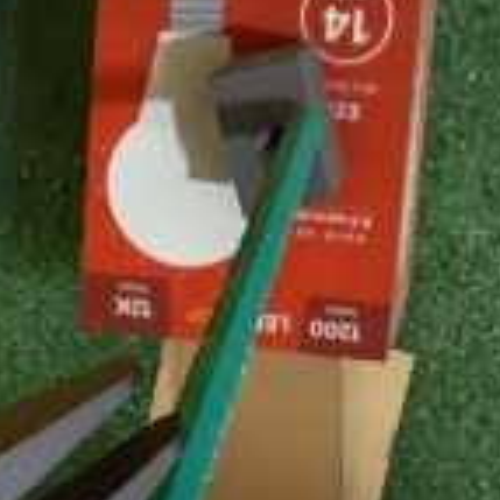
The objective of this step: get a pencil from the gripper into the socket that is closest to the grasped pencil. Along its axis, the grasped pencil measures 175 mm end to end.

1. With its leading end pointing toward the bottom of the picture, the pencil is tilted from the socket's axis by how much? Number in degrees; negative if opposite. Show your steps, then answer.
Leading end at [305, 125]
50 mm back along its center line: [267, 229]
If it were straight, that would be at [265, 178]
The difference has a component of 52.3 px toward the bottom of the picture
At about 5.88 px/mm, that's 52.3 / 5.88 = 8.9 mm
Its rear end leans asin(8.9 / 50) = 10° that way, so its leading end points toward the top of the picture
So: -10
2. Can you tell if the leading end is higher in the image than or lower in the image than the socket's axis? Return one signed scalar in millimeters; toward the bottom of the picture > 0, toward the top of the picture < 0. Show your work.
Leading end at [305, 125], socket at [277, 150]
Gap along the axis ≈ 7.3 mm
Pushed straight in, it lands at [310, 118]
Its miss has a component of 32.8 px toward the top of the picture
Scale that way ≈ 4.82 px/mm
Offset = 32.8 / 4.82 = 6.8 mm
So: -6.8
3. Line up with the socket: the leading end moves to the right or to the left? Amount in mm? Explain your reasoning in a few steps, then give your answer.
Leading end at [305, 125], socket at [277, 150]
Gap along the axis ≈ 7.3 mm
Pushed straight in, it lands at [310, 118]
Its miss has a component of 32.5 px to the right
Scale that way ≈ 4.85 px/mm
Offset = 32.5 / 4.85 = 6.7 mm
So: left, 6.7 mm
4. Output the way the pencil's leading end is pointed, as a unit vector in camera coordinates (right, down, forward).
[0.17, -0.42, 0.89]
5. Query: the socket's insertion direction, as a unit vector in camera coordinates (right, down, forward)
[0.18, -0.25, 0.95]
